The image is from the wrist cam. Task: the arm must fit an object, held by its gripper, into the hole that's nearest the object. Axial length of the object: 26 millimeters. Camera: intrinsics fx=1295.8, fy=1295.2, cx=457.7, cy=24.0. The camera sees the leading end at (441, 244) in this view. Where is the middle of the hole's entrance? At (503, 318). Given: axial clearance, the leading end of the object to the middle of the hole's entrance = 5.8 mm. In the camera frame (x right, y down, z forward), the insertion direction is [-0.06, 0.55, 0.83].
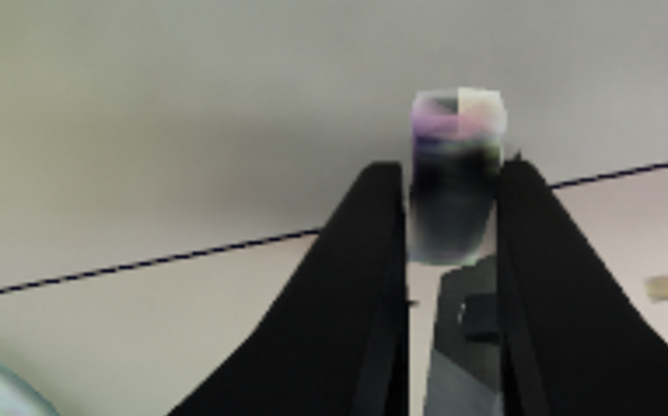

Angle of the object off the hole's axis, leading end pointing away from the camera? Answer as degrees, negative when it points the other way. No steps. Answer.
+1

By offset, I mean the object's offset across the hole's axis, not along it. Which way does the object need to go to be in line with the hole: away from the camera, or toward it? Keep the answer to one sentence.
It needs to go toward the camera.

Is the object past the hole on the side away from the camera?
Yes

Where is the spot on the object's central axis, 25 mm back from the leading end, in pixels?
(457, 119)

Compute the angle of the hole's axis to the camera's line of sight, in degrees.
22°

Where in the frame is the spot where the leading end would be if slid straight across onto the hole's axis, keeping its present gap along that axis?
(509, 295)

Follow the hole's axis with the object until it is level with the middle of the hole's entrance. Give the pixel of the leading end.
(439, 268)
